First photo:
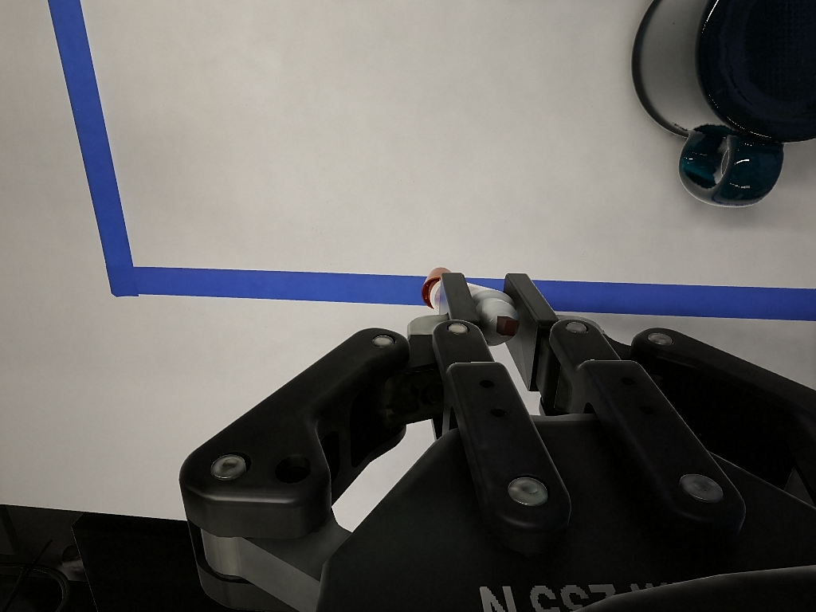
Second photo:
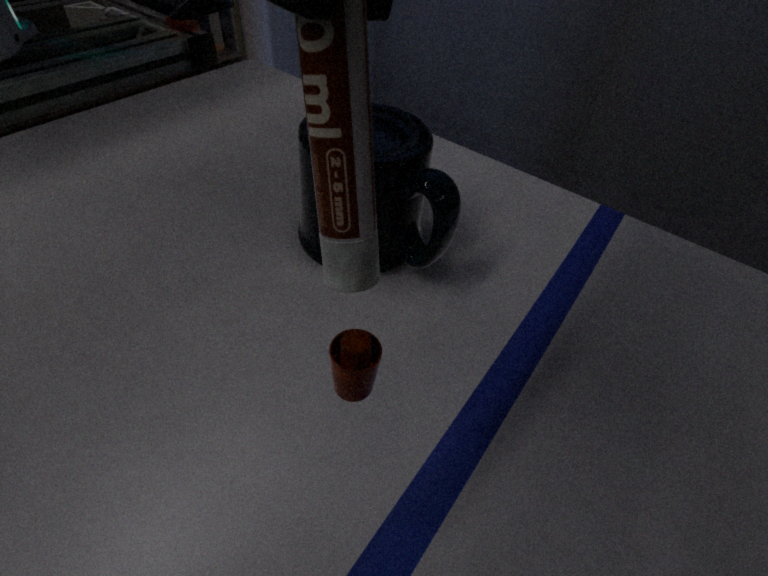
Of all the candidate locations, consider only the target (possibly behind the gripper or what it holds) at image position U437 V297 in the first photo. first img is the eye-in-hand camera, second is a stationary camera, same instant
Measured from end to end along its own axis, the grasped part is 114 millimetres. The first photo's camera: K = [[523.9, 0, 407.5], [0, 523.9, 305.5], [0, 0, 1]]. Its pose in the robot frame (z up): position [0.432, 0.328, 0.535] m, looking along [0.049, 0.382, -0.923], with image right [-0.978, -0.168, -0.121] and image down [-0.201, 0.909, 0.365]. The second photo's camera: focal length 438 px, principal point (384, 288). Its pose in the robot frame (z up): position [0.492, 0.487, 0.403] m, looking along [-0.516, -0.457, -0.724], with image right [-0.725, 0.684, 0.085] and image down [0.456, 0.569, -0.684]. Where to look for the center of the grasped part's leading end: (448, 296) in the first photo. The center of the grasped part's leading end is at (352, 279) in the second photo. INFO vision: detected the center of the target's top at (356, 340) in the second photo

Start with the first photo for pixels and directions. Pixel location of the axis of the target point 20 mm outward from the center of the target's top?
(435, 312)
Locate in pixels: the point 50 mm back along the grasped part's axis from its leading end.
(467, 306)
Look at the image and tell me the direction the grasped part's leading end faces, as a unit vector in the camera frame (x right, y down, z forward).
[-0.06, -0.09, 0.99]
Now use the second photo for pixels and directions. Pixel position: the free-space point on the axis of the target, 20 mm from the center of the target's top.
(359, 300)
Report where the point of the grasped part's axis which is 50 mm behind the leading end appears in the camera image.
(339, 111)
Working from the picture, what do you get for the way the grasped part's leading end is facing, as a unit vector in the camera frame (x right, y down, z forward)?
[0.04, 0.88, 0.47]
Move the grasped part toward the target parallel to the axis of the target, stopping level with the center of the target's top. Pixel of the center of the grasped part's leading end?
(350, 317)
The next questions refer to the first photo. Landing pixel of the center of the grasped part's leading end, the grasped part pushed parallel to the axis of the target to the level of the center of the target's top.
(450, 283)
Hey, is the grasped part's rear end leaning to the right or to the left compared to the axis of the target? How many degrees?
Right, 8°
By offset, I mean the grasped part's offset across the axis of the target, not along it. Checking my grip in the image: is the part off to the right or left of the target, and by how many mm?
Right, 5.0 mm
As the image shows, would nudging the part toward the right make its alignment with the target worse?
Yes
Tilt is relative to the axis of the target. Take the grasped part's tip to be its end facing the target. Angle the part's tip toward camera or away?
toward
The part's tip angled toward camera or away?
away
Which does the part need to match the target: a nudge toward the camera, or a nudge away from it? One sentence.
It needs a nudge away from the camera.
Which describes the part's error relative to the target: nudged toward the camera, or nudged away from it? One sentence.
It's nudged toward the camera.
